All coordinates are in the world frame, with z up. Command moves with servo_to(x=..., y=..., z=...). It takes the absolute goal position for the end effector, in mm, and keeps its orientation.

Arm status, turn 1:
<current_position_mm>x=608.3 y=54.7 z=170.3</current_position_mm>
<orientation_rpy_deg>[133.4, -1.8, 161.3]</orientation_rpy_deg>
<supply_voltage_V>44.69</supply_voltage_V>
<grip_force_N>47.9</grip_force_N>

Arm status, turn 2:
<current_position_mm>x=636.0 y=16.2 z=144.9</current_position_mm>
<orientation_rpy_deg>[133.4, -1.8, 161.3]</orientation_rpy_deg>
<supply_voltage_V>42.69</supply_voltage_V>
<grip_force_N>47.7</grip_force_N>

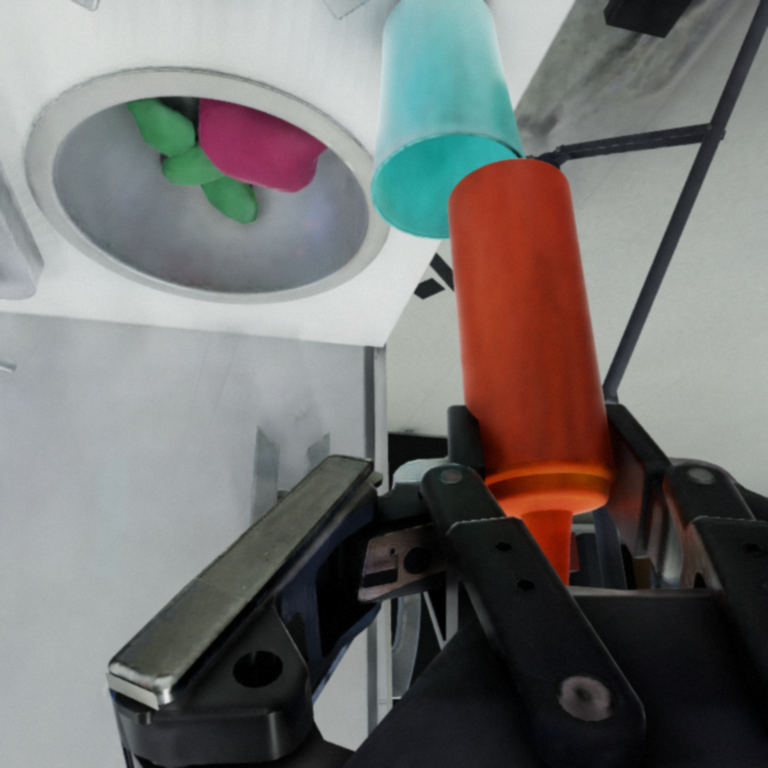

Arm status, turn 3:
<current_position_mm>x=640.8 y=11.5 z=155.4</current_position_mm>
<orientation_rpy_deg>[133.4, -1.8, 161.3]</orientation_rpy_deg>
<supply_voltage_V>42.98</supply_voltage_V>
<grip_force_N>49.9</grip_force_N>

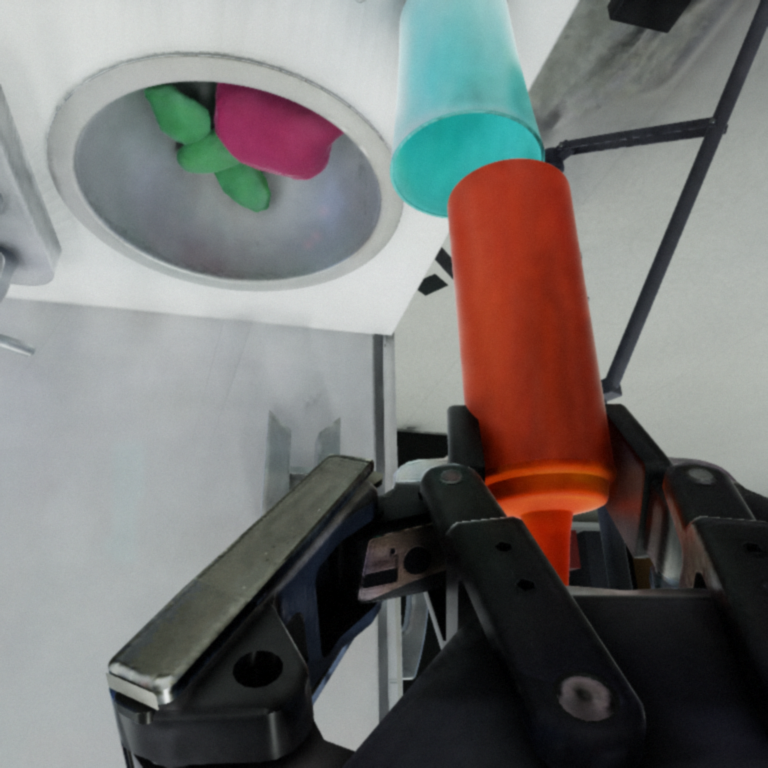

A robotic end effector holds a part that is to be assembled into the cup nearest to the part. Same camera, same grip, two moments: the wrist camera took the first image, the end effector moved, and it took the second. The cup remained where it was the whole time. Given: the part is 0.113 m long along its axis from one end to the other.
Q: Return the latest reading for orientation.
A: [133.4, -1.8, 161.3]
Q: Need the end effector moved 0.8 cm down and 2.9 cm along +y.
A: servo_to(x=640.8, y=40.5, z=147.4)
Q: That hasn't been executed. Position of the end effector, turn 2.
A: x=636.0 y=16.2 z=144.9
